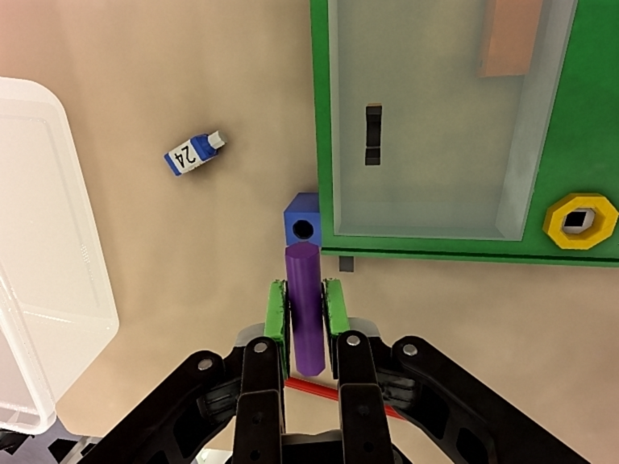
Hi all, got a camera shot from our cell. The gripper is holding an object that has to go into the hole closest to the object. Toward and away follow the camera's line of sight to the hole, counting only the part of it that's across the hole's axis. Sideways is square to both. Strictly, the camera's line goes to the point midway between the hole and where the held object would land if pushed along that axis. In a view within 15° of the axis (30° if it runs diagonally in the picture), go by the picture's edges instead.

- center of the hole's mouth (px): (303, 229)
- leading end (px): (303, 244)
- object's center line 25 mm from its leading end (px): (304, 262)
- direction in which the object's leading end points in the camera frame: [-0.04, -0.40, 0.91]
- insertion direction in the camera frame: [0.19, -0.40, 0.89]
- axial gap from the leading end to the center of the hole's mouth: 18 mm
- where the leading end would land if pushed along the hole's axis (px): (308, 233)

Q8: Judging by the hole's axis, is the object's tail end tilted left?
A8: no

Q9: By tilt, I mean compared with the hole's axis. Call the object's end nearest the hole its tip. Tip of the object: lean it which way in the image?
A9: Right

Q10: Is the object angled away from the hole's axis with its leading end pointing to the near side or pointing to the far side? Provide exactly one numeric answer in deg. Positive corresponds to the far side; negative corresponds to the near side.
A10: 6

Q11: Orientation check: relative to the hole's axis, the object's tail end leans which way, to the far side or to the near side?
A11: near side

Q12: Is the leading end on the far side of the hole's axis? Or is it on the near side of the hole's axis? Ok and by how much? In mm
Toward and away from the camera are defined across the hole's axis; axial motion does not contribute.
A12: far side, 1 mm
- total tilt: 13 deg
